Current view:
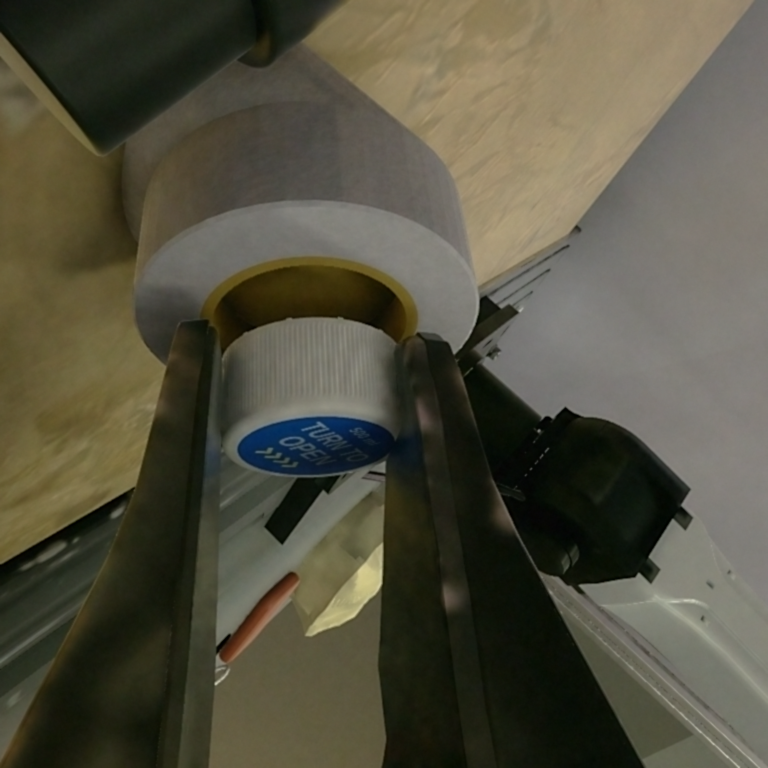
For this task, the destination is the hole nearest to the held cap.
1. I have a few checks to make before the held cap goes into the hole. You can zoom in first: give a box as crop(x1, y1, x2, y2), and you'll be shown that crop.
crop(180, 150, 500, 470)
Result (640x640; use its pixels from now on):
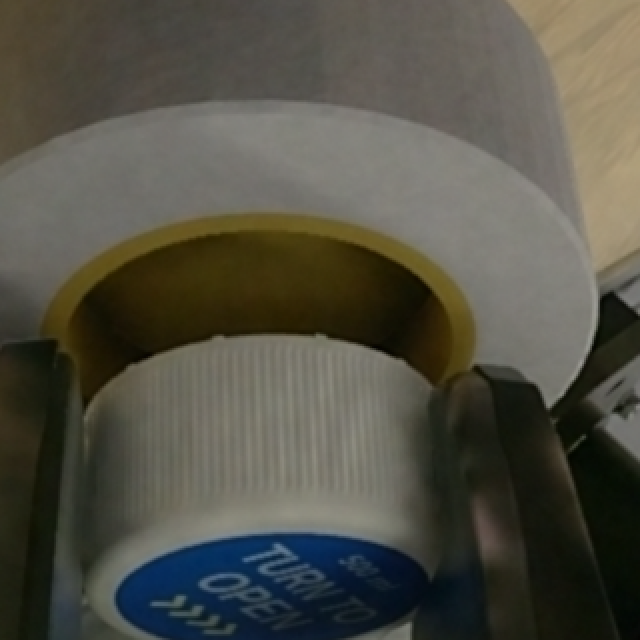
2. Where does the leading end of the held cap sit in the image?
(266, 428)
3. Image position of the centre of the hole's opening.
(262, 356)
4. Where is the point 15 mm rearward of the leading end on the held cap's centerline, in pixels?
(273, 594)
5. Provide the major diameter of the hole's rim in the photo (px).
389 px
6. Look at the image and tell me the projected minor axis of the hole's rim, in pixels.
224 px
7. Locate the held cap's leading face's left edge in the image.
(84, 436)
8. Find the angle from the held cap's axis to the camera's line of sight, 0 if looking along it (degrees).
61°
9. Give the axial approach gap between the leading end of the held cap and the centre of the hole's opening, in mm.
3.0 mm
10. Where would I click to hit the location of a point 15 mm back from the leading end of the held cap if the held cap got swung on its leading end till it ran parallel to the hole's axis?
(272, 589)
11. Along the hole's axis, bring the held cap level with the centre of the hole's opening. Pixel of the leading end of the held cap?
(265, 399)
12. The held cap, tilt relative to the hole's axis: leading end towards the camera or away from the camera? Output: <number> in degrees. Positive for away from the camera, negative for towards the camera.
-3
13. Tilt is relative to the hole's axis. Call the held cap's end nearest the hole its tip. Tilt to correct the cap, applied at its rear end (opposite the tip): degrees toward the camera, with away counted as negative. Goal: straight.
3°
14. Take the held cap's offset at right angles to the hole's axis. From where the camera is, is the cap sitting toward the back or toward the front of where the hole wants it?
back
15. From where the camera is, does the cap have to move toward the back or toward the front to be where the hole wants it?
front
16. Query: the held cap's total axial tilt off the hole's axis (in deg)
3°
